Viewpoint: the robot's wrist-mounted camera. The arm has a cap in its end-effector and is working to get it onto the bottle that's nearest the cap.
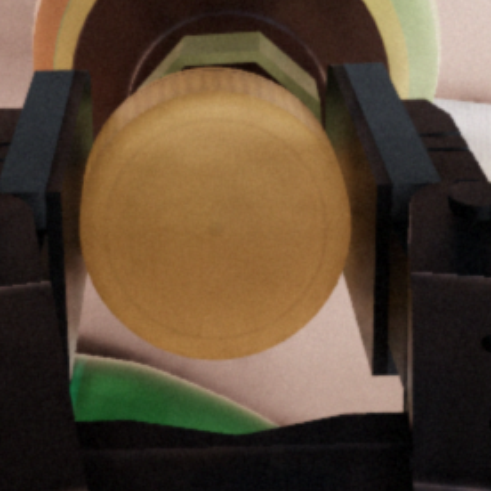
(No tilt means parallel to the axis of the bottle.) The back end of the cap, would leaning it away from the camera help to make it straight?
Yes
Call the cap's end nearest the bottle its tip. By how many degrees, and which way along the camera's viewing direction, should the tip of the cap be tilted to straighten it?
4.7° toward the camera
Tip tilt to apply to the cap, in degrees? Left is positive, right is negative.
-3.2°
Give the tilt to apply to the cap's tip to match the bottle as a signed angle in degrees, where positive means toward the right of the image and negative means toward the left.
+3.2°
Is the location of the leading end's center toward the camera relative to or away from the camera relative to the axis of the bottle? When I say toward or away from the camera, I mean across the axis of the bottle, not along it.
away
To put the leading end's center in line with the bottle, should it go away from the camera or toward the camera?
toward
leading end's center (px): [212, 193]
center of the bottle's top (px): [226, 147]
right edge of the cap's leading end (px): [339, 203]
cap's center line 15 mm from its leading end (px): [216, 225]
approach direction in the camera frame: [0.04, -0.11, 0.99]
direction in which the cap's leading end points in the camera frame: [-0.02, -0.04, 1.00]
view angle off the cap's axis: 13.7°
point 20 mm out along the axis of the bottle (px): [222, 197]
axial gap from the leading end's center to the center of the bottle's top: 5 mm
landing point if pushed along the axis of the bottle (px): [213, 180]
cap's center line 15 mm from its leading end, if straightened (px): [207, 235]
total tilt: 5.7°
